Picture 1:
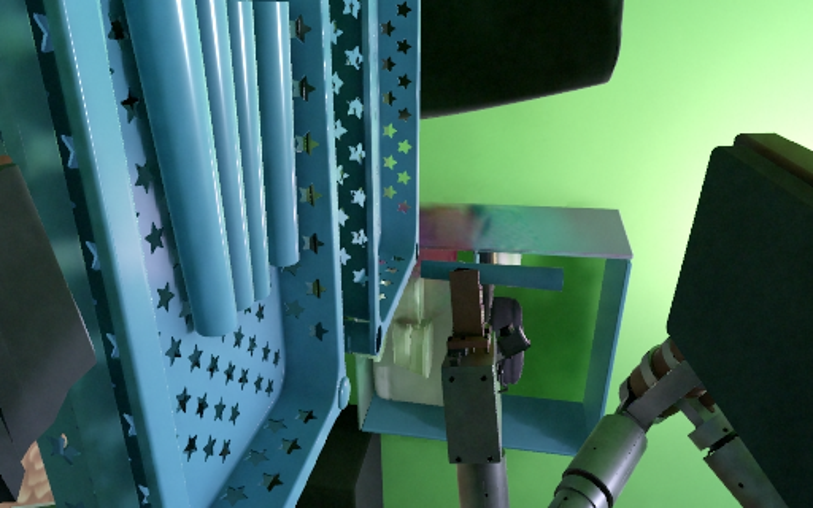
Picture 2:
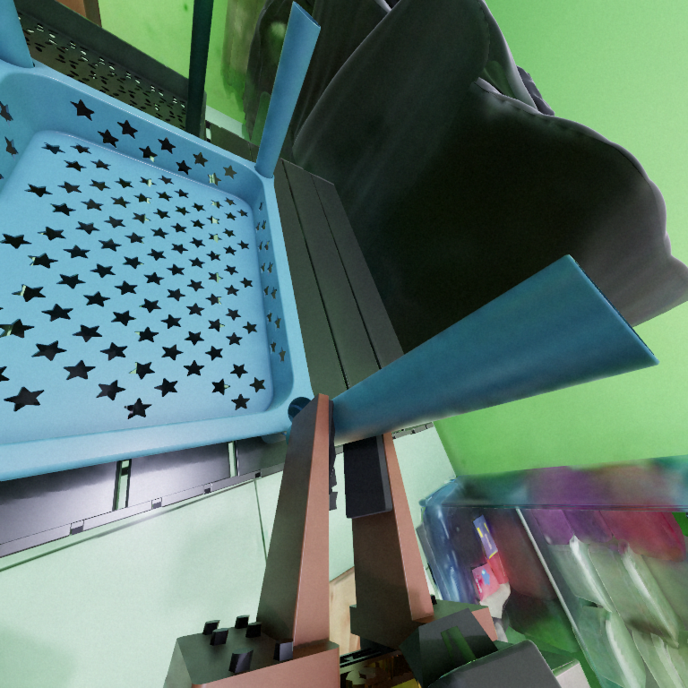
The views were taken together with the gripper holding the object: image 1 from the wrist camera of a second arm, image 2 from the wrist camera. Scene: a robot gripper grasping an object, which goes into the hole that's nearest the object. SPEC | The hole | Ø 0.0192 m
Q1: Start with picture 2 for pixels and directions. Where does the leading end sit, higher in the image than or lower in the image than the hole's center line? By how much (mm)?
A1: 12.2 mm lower
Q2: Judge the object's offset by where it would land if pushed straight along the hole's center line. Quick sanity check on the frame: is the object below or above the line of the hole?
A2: Below
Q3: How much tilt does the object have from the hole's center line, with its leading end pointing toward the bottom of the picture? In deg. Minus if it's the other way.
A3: -1
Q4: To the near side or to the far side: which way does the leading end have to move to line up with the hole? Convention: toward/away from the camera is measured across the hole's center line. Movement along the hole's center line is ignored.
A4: far side
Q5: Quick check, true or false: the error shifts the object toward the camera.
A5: True
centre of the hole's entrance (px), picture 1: (416, 251)
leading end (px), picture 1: (420, 269)
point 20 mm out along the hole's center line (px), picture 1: (437, 252)
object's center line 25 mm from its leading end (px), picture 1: (446, 271)
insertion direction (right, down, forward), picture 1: [-0.98, -0.07, 0.16]
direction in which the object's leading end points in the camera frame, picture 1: [-0.99, -0.07, 0.15]
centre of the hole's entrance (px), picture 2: (303, 411)
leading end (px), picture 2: (299, 437)
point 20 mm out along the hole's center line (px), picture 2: (317, 402)
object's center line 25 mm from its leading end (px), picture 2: (320, 429)
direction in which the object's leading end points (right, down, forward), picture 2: [-0.53, 0.46, 0.71]
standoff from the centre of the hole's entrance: 4.8 mm
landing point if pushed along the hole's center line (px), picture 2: (296, 439)
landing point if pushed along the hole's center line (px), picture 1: (415, 268)
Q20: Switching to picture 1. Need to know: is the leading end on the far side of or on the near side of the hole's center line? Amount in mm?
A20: 0.3 mm to the near side
